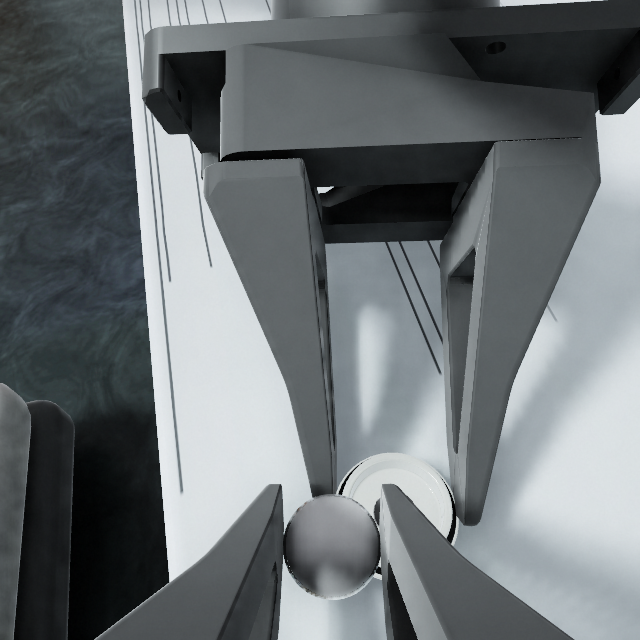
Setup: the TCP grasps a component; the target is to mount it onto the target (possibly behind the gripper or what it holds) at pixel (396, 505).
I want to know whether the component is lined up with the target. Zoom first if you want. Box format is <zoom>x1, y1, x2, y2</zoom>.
<zoom>150, 250, 540, 640</zoom>
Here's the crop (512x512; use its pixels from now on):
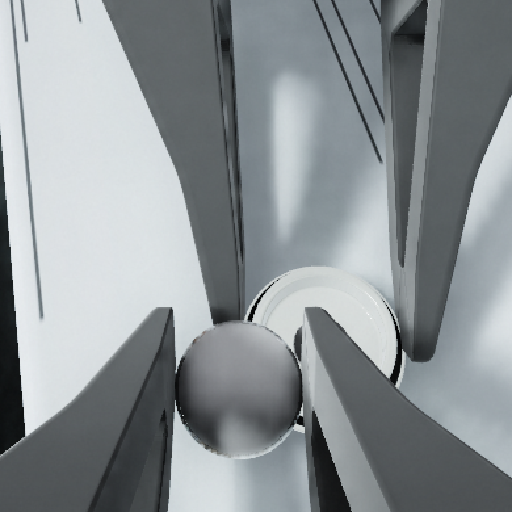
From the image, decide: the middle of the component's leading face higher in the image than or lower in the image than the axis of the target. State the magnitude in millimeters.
lower, 10 mm
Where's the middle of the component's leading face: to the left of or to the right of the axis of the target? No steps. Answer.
left
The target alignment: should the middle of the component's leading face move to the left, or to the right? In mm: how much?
right, 14 mm
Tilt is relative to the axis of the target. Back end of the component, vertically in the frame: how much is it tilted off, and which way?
6°, down
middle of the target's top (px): [323, 335]
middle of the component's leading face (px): [238, 388]
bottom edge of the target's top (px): [329, 415]
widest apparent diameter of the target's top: 153 px
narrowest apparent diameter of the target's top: 143 px
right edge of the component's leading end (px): [302, 387]
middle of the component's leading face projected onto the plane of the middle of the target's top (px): [240, 397]
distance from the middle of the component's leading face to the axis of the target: 17 mm
